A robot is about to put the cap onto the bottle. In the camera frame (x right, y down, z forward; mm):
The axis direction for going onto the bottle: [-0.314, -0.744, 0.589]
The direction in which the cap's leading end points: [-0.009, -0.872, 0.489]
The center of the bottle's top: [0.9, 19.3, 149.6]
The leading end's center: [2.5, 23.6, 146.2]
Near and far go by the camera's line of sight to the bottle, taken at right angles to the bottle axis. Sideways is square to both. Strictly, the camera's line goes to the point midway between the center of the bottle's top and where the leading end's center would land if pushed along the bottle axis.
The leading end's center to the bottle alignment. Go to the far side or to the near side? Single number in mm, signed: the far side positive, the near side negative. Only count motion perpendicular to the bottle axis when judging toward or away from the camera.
0

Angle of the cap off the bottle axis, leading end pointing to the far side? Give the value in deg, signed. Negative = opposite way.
-5.9

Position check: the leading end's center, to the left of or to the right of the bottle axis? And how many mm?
0 mm

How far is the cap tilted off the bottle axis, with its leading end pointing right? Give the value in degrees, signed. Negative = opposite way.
19.1
